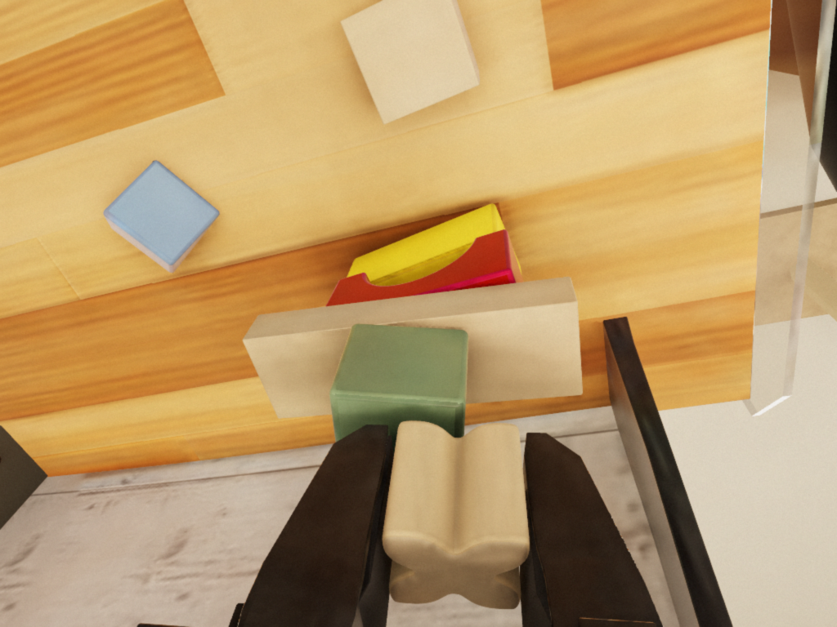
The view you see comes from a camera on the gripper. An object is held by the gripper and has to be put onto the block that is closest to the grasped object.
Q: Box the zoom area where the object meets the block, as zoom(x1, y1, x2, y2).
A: zoom(240, 147, 720, 627)
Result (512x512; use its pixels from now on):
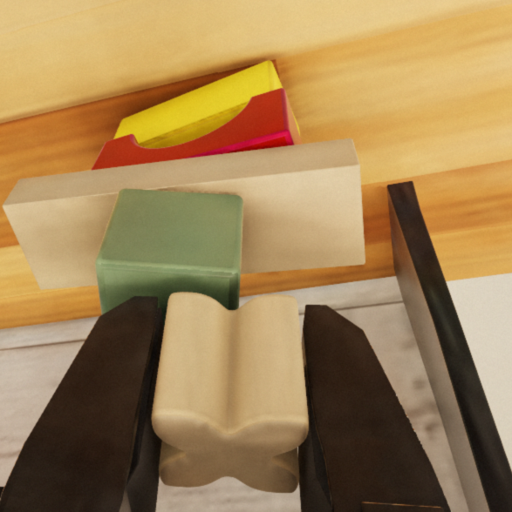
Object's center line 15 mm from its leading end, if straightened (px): (228, 396)
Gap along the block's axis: 3.0 mm
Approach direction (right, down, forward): [0.10, -0.53, 0.84]
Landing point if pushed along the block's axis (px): (232, 320)
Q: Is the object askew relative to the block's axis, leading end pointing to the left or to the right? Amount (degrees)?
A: 1° left
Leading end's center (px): (231, 331)
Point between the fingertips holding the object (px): (231, 335)
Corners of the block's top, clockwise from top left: (93, 264), (240, 274), (234, 372), (106, 362)
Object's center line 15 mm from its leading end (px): (229, 401)
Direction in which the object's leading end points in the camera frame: [0.08, -0.60, 0.79]
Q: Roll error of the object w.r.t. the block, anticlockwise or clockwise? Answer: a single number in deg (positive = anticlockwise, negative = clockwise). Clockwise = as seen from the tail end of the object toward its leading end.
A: 1
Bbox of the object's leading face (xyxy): [167, 287, 298, 370]
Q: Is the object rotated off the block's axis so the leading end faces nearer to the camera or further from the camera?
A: Nearer
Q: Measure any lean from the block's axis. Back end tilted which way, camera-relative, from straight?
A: Away from the camera.
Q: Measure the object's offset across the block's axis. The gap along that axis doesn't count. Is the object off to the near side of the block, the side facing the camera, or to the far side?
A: near
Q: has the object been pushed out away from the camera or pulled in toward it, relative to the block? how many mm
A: pulled in toward the camera, 2.8 mm
